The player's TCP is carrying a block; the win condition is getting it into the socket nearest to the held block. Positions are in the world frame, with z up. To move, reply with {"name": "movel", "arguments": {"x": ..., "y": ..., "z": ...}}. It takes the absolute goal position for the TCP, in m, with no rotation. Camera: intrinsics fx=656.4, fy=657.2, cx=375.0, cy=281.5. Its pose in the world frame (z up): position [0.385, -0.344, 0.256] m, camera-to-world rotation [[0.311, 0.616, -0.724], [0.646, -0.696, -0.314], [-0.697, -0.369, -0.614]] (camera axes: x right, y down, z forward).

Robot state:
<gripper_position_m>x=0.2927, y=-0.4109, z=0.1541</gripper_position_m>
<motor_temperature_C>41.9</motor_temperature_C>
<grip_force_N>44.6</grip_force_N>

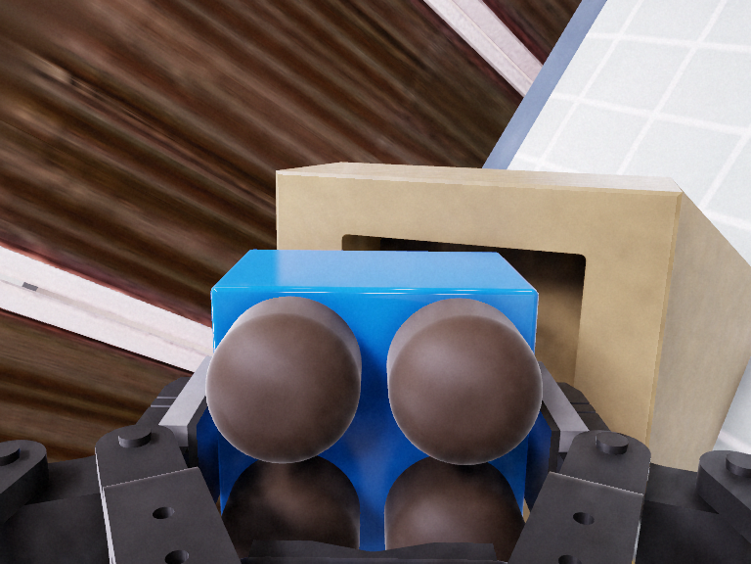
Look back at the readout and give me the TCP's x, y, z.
x=0.2927, y=-0.4109, z=0.1541
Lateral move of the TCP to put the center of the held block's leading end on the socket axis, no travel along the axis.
{"name": "movel", "arguments": {"x": 0.3026, "y": -0.4002, "z": 0.1461}}
